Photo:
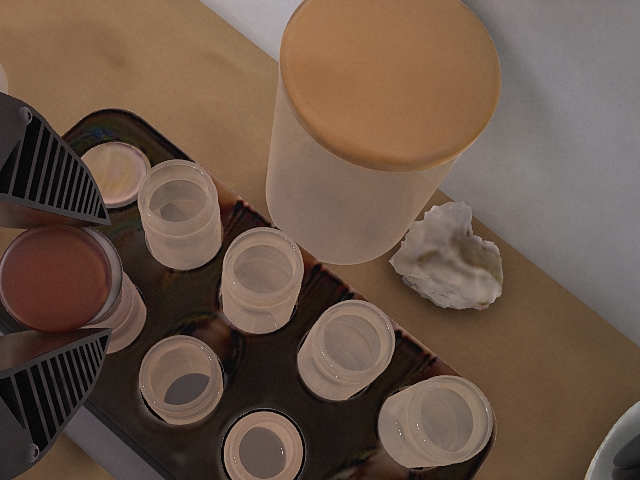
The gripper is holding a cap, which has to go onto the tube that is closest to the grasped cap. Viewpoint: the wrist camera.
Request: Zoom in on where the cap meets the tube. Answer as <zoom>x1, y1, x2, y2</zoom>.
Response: <zoom>0, 180, 210, 390</zoom>
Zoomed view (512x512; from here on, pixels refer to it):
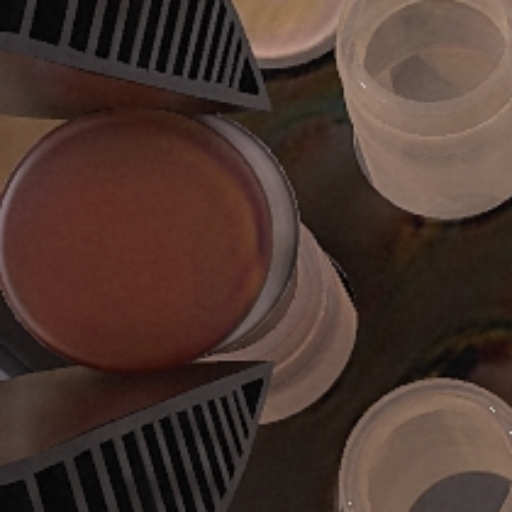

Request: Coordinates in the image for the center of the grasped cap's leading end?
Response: [166, 233]

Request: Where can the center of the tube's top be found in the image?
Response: [217, 277]

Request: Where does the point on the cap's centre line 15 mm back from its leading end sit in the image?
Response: [131, 240]

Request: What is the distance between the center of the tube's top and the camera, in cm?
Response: 22.7 cm

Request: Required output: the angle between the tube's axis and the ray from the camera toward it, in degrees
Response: 19.8°

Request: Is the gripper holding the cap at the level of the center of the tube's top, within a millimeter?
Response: No

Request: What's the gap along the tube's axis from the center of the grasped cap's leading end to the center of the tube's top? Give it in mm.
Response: 30.1 mm

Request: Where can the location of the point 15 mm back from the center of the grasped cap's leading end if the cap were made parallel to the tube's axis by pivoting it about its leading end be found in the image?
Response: [133, 193]

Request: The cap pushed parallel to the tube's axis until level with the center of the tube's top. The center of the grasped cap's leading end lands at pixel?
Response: [219, 299]

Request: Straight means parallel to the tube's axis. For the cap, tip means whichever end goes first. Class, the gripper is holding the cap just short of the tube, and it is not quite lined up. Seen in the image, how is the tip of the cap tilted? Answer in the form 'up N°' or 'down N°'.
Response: up 19.9°

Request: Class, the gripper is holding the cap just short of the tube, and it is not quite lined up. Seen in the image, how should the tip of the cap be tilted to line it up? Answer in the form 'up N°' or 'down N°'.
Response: down 19.9°

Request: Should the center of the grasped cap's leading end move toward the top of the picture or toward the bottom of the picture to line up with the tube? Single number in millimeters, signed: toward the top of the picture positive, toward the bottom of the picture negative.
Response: 3.1

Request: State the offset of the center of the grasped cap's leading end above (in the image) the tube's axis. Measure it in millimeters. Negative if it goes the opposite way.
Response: -3.1
